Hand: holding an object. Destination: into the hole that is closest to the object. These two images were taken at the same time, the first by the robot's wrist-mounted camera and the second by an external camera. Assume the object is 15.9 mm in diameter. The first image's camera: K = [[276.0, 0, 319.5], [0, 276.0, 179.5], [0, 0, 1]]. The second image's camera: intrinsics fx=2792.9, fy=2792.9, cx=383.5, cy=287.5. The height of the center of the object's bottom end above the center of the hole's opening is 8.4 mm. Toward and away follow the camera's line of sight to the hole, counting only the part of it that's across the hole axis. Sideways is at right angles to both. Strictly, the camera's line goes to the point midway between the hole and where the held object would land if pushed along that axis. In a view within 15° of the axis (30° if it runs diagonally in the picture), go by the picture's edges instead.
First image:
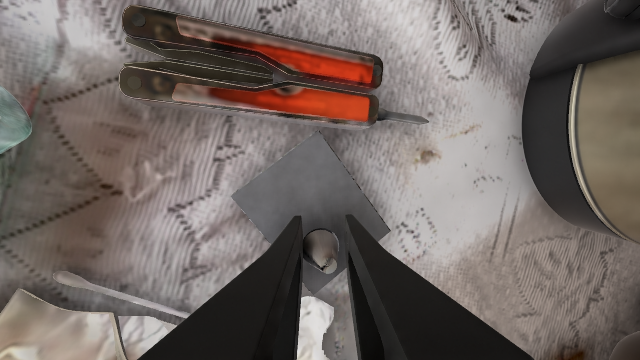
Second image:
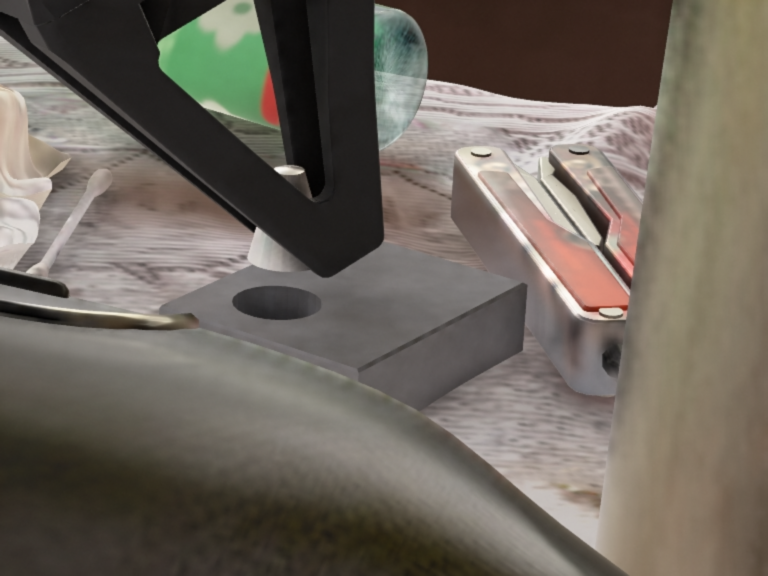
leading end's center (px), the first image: (319, 248)
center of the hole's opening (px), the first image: (320, 247)
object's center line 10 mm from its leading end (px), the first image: (324, 257)
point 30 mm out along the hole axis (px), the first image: (337, 274)
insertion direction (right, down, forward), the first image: [-0.19, -0.08, 0.98]
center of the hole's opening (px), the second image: (277, 302)
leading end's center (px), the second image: (288, 258)
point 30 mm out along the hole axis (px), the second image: (282, 157)
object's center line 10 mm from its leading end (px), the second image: (288, 210)
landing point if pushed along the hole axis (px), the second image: (286, 298)
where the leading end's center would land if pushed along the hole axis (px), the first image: (316, 242)
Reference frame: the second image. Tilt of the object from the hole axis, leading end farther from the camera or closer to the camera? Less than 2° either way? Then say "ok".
ok
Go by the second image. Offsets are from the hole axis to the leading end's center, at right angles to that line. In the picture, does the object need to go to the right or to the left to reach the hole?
It needs to go to the left.
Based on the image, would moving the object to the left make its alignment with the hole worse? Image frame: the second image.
No
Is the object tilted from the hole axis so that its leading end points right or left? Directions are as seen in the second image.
right
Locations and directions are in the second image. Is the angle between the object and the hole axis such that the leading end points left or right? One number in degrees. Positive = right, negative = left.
+2
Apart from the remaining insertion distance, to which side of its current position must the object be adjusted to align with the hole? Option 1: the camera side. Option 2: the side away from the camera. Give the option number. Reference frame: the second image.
1
